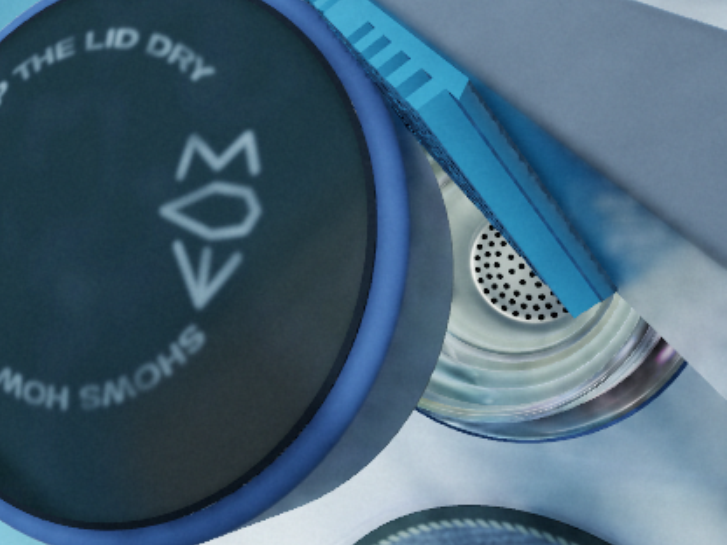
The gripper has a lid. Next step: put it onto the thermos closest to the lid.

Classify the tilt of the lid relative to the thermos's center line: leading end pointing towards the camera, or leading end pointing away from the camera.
Away
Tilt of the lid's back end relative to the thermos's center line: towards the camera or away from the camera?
Towards
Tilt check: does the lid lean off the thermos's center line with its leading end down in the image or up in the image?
Down
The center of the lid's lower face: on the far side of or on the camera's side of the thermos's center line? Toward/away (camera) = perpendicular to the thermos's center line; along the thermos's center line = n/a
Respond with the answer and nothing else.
Far side
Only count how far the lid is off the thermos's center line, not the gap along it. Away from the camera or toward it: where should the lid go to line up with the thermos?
Toward it
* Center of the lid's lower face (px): (208, 267)
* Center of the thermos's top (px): (464, 245)
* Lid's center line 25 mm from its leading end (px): (109, 234)
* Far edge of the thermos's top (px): (309, 224)
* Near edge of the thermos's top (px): (666, 272)
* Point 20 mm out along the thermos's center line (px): (423, 234)
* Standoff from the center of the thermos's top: 33.9 mm
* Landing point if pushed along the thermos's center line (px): (315, 277)
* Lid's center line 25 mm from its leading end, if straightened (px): (85, 256)
